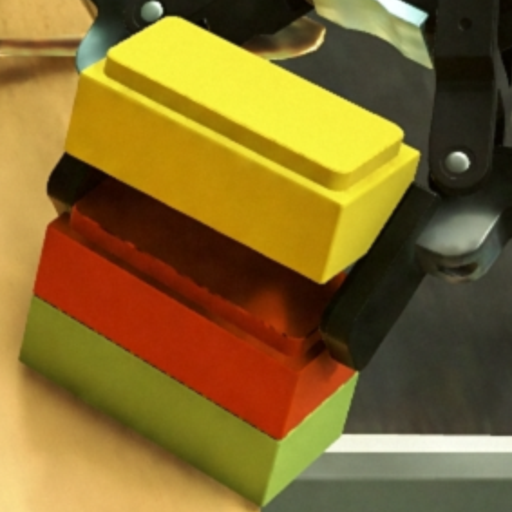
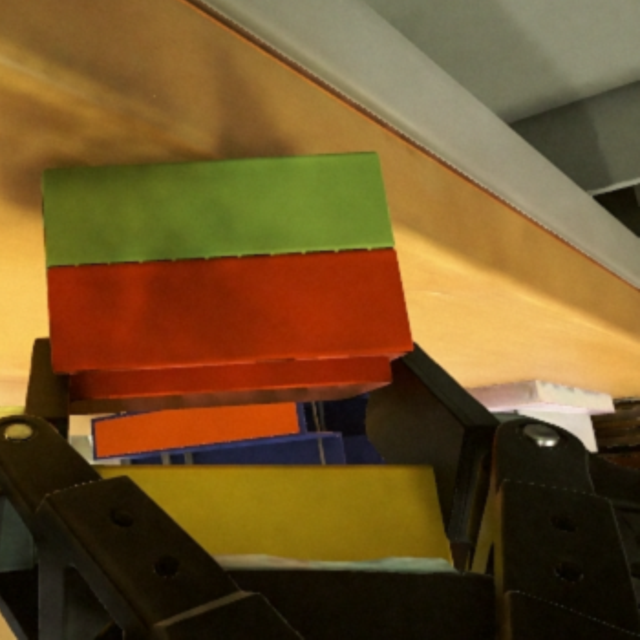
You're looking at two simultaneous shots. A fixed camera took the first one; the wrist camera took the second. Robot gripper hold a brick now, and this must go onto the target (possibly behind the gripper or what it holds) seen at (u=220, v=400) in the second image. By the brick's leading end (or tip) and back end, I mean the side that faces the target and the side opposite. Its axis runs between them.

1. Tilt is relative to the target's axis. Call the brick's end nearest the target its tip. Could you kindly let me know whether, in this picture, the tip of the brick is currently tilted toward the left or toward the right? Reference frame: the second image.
The tip is tilted toward the right.

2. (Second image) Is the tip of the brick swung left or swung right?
It's swung right.

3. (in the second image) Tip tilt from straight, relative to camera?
8° away from the camera.

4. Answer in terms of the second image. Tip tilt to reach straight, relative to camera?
8° toward the camera.
